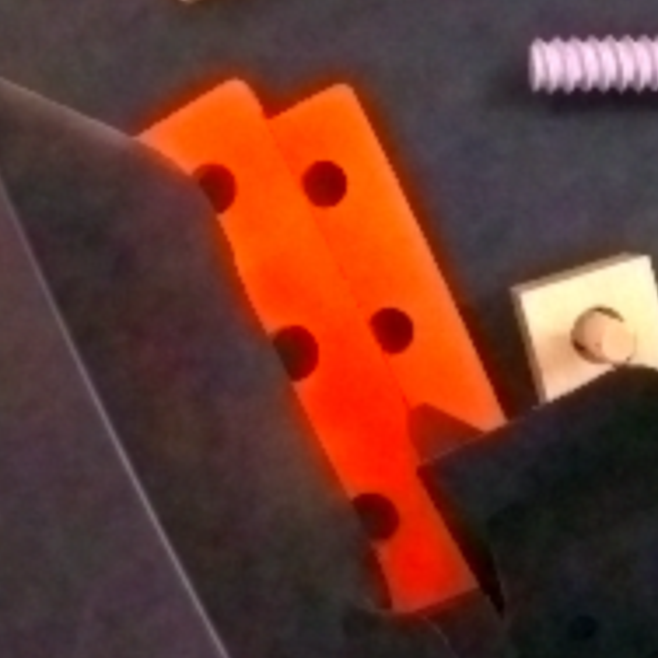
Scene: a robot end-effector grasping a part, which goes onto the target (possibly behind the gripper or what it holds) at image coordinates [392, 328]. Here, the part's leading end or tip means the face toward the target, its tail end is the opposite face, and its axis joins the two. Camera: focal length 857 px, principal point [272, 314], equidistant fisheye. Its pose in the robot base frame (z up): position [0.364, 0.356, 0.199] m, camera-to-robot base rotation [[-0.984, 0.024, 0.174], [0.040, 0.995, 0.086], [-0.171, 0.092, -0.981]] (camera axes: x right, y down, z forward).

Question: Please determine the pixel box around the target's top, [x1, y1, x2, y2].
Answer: [227, 76, 548, 568]
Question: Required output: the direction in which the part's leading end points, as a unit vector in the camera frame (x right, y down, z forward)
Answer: [0.25, 0.01, 0.97]
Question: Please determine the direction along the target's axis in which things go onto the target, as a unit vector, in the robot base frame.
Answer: [0.00, 0.00, -1.00]
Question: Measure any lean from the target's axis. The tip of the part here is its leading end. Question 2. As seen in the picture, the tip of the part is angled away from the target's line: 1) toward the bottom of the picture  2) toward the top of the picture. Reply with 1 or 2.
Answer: 1
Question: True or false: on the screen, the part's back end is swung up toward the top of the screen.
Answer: True
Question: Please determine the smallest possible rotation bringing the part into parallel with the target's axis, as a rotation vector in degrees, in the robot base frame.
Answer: [-6, -4, 0]
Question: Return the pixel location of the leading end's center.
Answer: [300, 355]
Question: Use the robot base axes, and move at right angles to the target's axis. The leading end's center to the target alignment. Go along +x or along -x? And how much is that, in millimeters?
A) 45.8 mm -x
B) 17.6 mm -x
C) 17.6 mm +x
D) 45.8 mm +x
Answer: B
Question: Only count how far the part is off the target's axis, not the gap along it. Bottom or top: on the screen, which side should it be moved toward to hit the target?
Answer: top
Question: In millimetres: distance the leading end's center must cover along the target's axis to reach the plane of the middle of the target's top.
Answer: Can't tell exactly when looking along the axis: roughly 13 to 34 mm. A look from the side would settle it.
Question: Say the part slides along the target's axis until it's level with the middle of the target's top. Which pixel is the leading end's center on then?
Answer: [315, 340]
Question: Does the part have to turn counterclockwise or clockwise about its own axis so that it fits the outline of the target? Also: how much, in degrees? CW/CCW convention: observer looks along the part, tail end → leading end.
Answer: 2 deg clockwise
